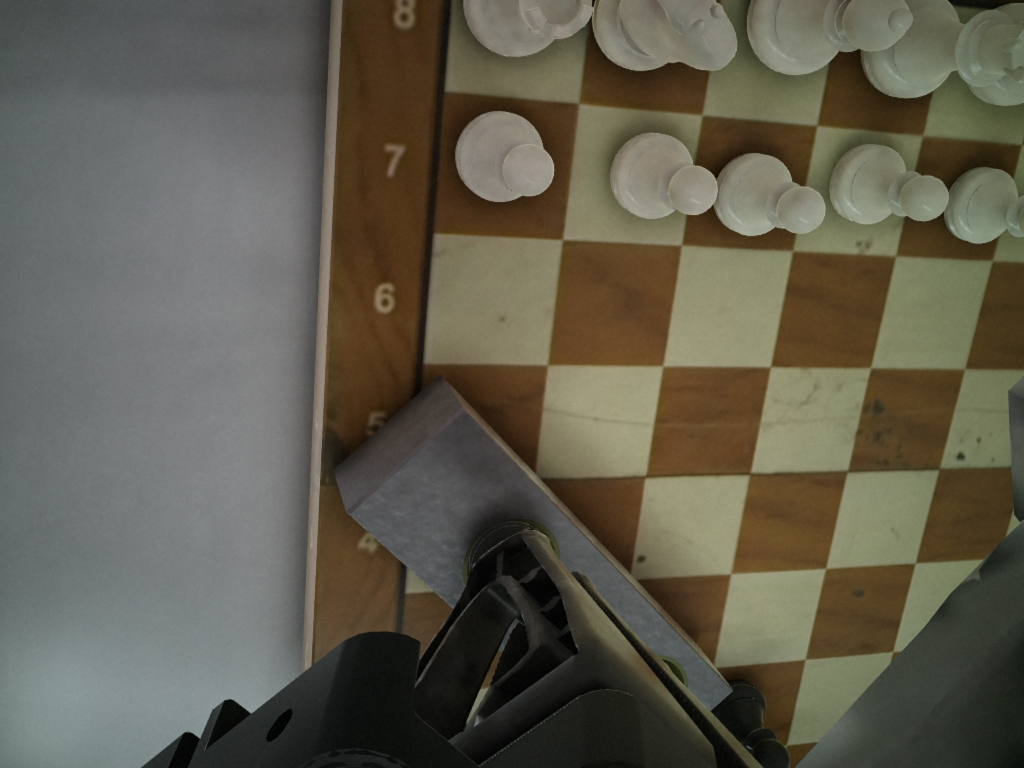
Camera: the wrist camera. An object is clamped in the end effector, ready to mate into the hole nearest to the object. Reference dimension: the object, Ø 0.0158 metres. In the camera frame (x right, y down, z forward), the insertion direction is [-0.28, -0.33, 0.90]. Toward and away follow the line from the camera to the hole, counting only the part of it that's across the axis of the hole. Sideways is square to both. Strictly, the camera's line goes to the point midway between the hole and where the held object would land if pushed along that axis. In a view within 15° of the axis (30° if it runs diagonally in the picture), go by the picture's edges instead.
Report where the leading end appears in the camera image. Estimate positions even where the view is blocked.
(509, 560)

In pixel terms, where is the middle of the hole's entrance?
(511, 564)

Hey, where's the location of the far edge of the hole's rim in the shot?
(531, 597)

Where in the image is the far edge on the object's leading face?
(529, 594)

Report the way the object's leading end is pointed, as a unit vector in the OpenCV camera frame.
[-0.20, -0.18, 0.96]

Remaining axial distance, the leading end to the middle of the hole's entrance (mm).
3.0 mm

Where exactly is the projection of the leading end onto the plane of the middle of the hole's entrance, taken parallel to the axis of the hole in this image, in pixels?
(505, 553)

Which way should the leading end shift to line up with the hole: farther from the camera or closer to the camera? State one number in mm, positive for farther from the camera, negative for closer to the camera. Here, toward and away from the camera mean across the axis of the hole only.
3.0

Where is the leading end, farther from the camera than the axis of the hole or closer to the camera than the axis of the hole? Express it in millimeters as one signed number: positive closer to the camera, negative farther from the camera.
3.0

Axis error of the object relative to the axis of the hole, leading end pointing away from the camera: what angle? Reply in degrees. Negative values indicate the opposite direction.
10

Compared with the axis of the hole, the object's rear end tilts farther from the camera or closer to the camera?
Closer
